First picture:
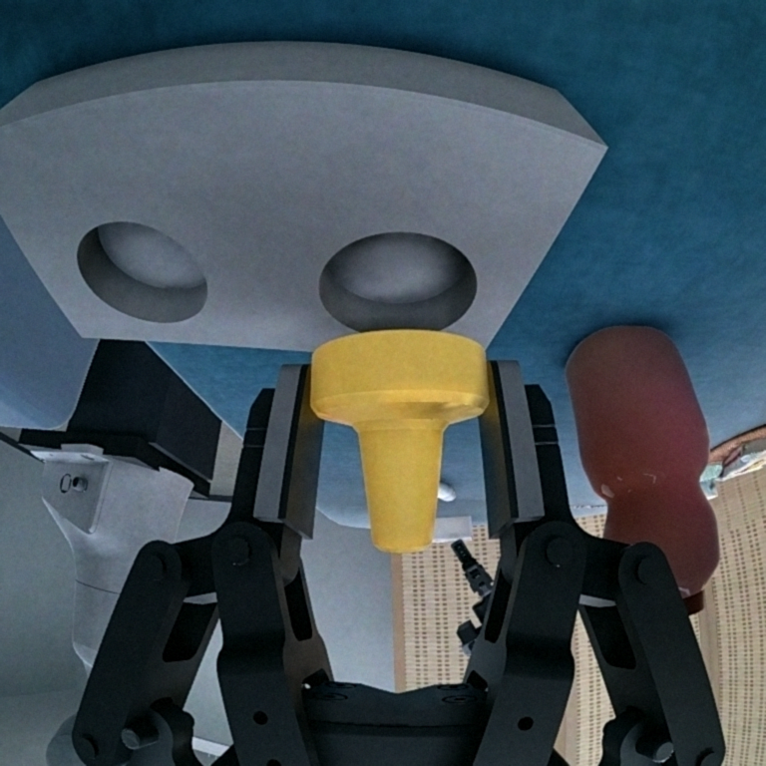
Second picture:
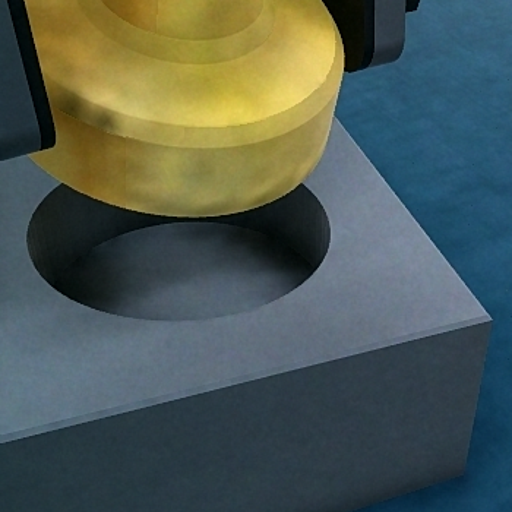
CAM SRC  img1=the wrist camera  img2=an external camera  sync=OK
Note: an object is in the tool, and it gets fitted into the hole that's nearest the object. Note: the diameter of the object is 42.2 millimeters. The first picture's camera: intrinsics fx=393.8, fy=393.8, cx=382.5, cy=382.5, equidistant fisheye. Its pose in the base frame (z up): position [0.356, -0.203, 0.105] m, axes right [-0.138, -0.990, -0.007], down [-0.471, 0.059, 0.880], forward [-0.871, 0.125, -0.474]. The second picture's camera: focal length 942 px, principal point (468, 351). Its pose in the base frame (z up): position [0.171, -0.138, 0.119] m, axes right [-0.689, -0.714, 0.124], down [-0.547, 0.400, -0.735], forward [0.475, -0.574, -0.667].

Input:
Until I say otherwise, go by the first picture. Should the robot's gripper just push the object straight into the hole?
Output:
Not yet. Tilt the object's tail end 17° toward the viewer, pivoting on its leading end. Then slide it straight in.
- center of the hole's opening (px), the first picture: (398, 293)
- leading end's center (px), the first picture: (399, 356)
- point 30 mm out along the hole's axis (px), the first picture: (400, 392)
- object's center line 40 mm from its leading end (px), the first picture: (401, 525)
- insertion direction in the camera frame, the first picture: [0.01, -0.88, 0.47]
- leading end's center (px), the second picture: (172, 101)
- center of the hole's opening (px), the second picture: (184, 225)
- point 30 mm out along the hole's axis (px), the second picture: (166, 31)
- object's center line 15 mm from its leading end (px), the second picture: (179, 10)
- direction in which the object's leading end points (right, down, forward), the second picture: [-0.30, 0.53, 0.79]
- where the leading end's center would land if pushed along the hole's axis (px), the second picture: (184, 226)
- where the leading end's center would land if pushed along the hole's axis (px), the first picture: (398, 293)
